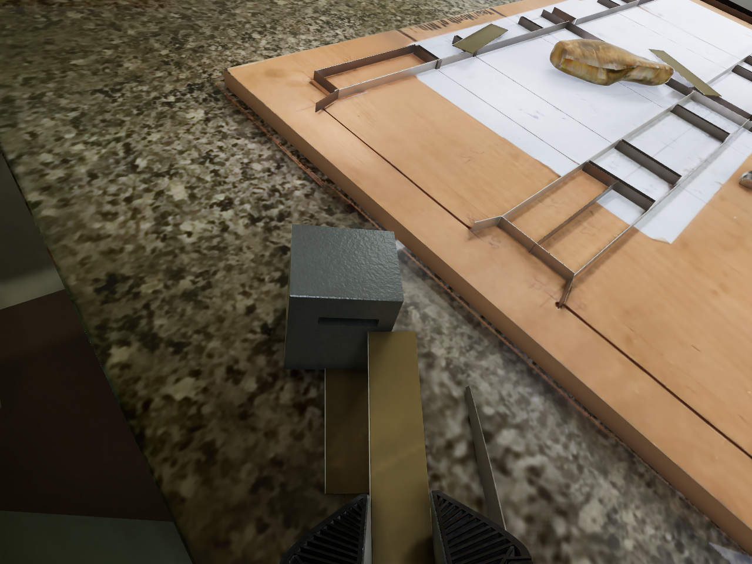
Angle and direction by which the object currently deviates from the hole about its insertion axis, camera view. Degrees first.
10.8° counterclockwise

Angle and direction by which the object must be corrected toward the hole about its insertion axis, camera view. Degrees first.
10.8° clockwise

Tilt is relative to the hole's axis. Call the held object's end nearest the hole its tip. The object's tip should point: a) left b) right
a

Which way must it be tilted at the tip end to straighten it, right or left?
left

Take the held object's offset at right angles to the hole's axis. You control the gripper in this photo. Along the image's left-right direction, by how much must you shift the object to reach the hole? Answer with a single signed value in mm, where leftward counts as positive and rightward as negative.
+21 mm

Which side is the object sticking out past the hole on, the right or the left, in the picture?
right

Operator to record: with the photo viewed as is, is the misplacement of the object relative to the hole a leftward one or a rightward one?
Rightward

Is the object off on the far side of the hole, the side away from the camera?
Yes
